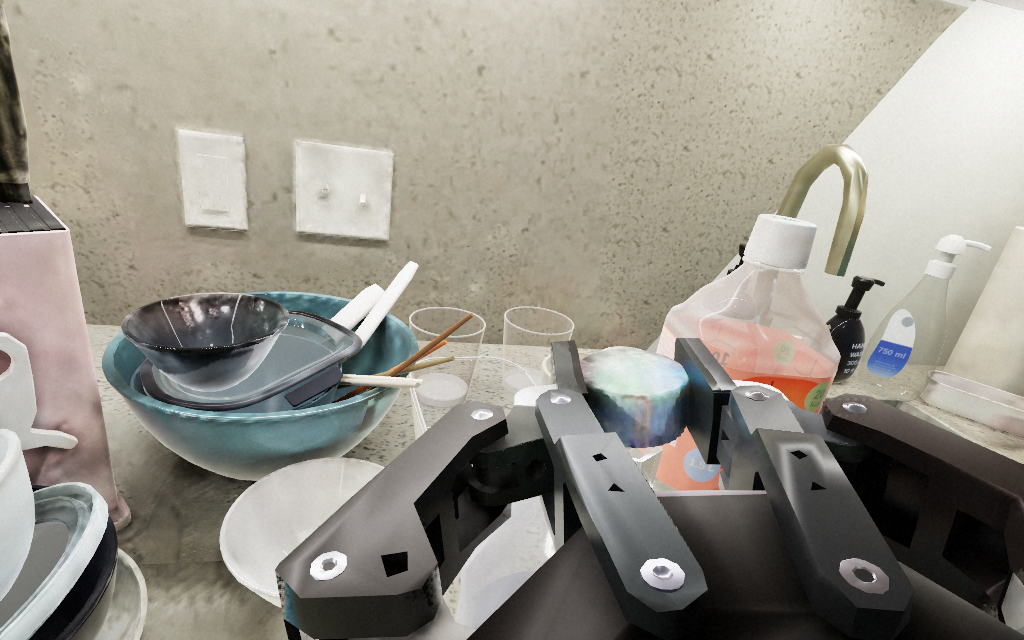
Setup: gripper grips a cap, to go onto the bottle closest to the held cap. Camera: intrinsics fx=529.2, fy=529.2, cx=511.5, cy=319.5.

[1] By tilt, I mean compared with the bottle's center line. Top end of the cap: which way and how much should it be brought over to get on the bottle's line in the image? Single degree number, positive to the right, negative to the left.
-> 10°
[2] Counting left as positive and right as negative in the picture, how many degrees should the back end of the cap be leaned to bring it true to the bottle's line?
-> -10°
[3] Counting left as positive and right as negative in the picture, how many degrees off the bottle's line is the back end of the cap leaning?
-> 10°
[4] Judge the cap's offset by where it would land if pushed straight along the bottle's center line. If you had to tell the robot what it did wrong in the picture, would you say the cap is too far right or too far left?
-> I'd say it's too far right.
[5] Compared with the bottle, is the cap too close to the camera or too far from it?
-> Too far
